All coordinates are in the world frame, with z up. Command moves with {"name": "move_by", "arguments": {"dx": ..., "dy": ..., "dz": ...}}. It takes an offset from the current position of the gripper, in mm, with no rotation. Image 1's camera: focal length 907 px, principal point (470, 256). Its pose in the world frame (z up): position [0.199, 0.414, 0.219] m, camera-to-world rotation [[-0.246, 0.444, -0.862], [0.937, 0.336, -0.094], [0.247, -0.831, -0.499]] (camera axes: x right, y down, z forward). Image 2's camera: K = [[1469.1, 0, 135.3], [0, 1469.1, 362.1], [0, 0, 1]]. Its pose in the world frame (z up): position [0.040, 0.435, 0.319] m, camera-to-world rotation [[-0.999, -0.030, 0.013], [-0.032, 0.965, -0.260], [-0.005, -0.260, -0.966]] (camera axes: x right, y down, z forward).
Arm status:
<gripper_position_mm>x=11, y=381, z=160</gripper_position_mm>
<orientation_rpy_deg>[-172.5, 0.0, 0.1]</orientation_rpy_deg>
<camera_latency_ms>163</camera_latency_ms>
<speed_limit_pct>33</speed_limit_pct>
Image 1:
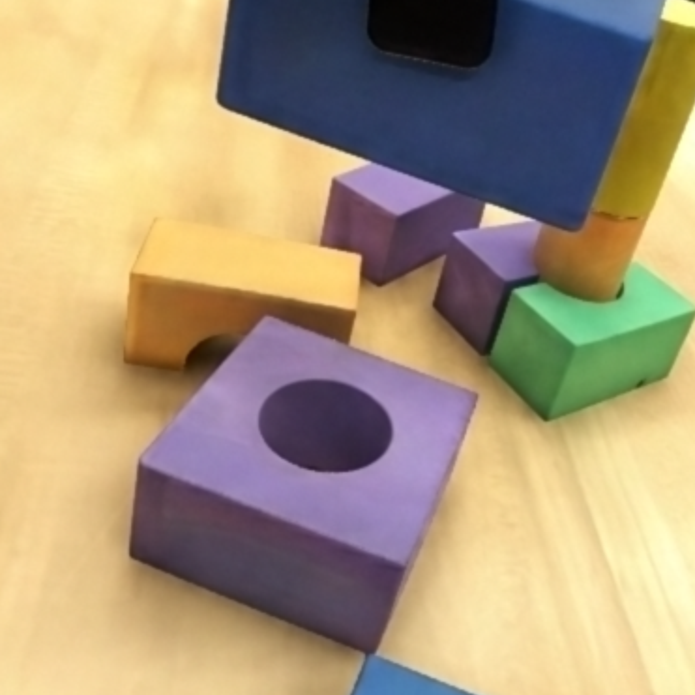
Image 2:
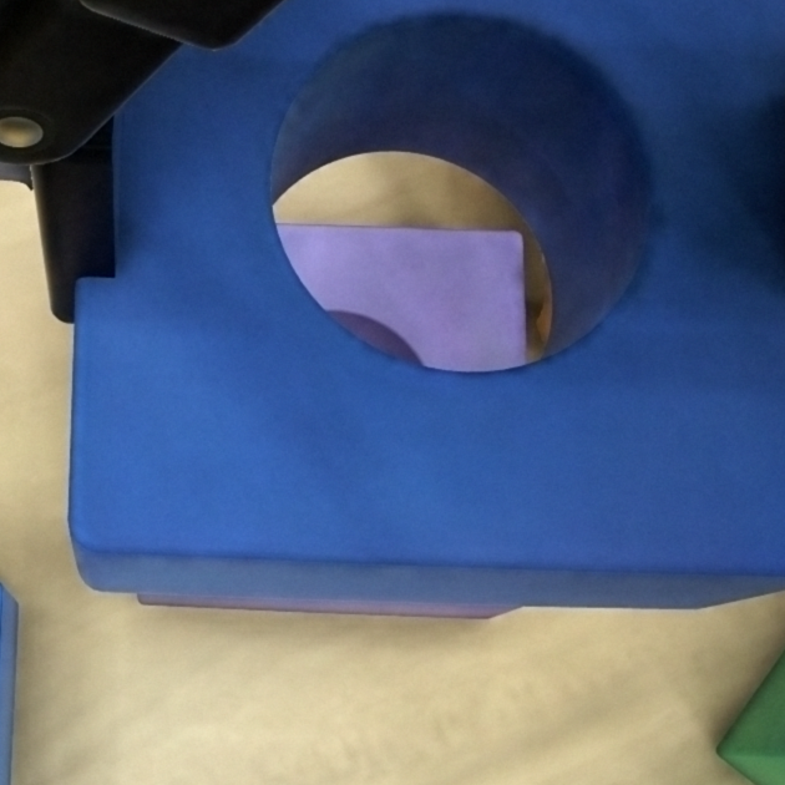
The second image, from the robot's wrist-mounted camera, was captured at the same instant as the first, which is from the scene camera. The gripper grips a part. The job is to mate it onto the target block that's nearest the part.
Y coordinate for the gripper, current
381 mm
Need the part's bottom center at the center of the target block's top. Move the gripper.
{"name": "move_by", "arguments": {"dx": -6, "dy": -12, "dz": -105}}
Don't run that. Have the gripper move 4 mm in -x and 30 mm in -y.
{"name": "move_by", "arguments": {"dx": -4, "dy": -30, "dz": 0}}
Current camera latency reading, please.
163 ms
